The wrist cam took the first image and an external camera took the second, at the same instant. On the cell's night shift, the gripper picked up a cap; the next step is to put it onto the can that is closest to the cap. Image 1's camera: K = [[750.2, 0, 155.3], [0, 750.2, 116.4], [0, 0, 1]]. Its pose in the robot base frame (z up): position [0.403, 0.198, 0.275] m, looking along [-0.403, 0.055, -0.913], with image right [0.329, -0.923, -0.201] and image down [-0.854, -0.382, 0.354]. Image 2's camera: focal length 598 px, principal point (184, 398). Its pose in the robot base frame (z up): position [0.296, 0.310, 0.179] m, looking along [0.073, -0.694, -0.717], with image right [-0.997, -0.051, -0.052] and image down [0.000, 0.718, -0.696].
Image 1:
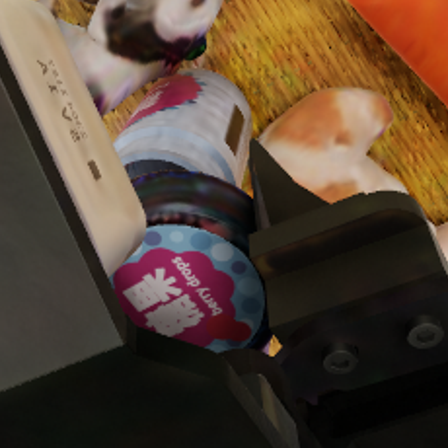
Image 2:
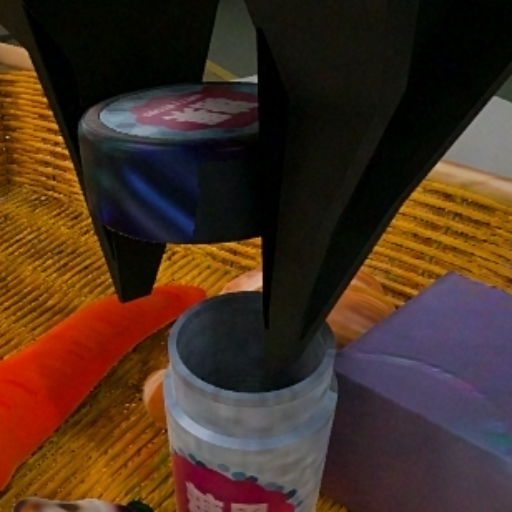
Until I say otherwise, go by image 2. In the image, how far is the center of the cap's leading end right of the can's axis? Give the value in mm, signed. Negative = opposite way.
-10.5
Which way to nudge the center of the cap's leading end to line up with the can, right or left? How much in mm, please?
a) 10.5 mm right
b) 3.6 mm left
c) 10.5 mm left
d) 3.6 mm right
a
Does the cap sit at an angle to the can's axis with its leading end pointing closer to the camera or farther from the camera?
closer
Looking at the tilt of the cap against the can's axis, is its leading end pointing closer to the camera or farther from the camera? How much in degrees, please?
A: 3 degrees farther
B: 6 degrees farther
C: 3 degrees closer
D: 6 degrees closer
D
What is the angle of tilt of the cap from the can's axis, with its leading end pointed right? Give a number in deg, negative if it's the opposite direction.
0
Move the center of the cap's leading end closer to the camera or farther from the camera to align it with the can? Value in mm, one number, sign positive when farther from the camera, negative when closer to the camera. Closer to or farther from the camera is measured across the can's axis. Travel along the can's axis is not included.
-9.6
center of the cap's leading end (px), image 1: (180, 258)
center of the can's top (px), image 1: (156, 215)
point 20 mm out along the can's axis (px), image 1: (141, 250)
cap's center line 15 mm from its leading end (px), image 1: (176, 295)
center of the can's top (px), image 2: (250, 340)
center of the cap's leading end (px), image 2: (204, 195)
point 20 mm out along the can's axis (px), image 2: (253, 269)
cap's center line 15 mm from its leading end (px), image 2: (202, 120)
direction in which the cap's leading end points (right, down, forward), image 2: [0.05, 0.77, 0.63]
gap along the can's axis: 32.3 mm
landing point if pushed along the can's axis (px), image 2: (208, 315)
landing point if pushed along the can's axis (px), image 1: (199, 198)
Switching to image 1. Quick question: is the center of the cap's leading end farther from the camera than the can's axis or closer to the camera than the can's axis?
closer
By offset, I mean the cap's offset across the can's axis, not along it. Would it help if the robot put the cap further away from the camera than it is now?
Yes
